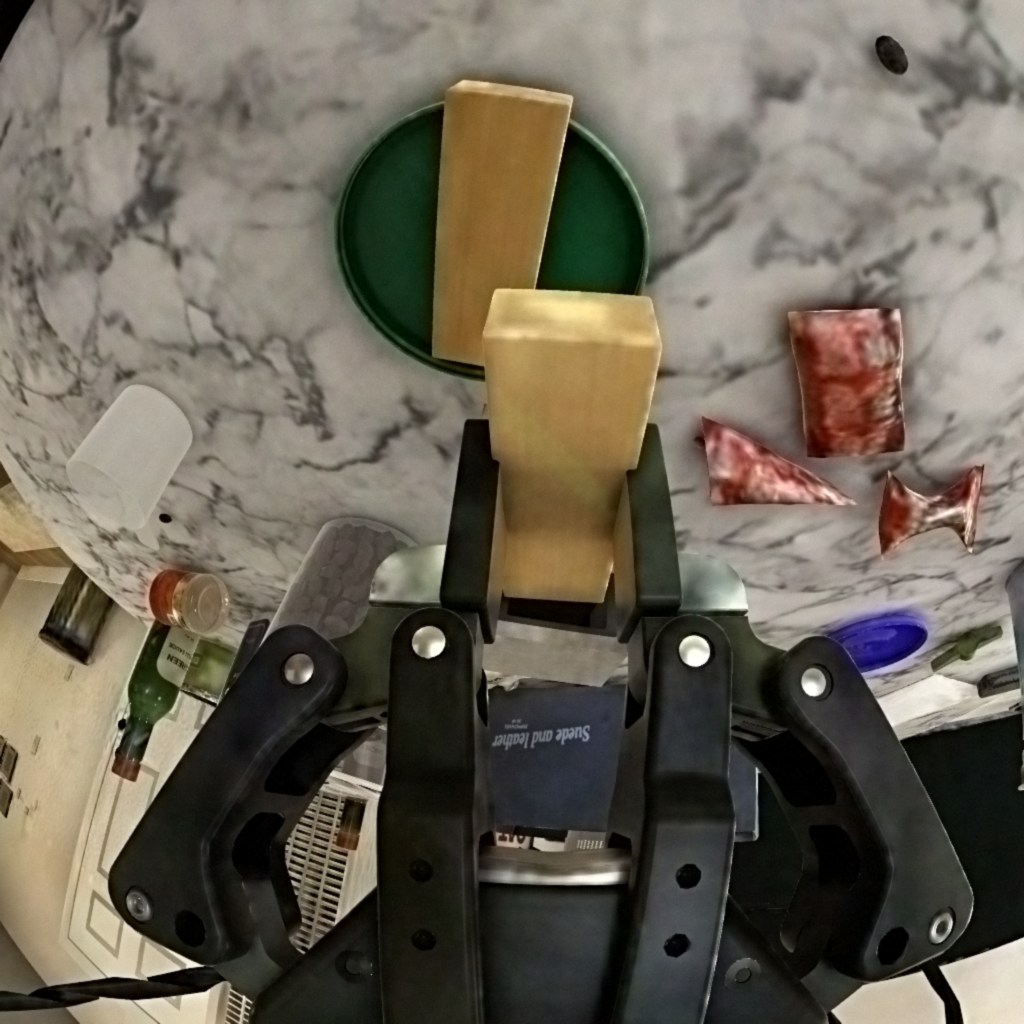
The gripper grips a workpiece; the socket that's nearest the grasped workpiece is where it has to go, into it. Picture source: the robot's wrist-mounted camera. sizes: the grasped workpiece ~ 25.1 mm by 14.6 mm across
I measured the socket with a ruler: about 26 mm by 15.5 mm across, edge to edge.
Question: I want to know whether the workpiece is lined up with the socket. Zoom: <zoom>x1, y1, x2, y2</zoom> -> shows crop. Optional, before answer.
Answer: <zoom>360, 210, 870, 720</zoom>
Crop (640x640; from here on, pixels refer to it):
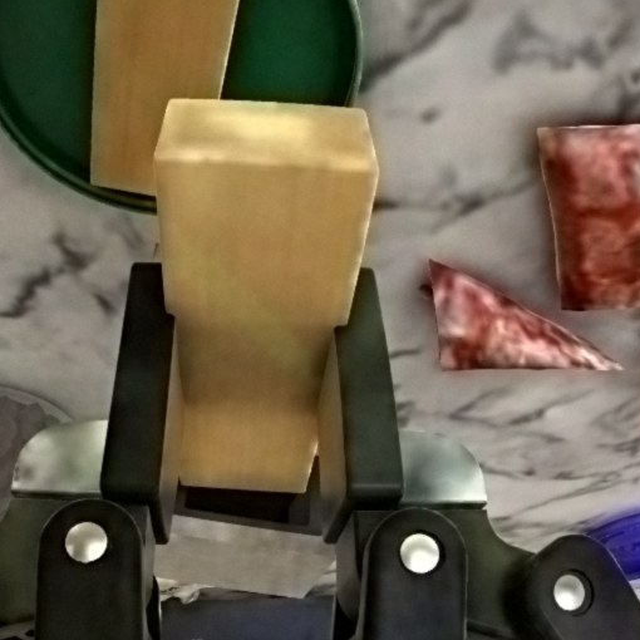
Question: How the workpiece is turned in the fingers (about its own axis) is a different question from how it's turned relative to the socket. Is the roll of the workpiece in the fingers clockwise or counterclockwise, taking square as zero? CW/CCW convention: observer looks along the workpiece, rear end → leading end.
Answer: Clockwise
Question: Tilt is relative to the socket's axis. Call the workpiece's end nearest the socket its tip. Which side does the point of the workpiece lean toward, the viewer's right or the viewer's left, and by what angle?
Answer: The viewer's right, 7°
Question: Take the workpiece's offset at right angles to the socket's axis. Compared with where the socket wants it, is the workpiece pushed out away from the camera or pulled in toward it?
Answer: Pushed out
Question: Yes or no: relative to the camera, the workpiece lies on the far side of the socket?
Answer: Yes
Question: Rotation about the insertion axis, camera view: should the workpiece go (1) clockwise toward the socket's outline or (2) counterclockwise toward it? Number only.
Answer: 1
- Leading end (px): (244, 459)
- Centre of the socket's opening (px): (250, 484)
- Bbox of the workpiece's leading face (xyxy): [180, 425, 305, 494]
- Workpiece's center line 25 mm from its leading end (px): (250, 387)
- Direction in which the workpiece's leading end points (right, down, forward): [0.03, 0.61, 0.80]
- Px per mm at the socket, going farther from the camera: 4.2
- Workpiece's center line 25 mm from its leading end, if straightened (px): (267, 389)
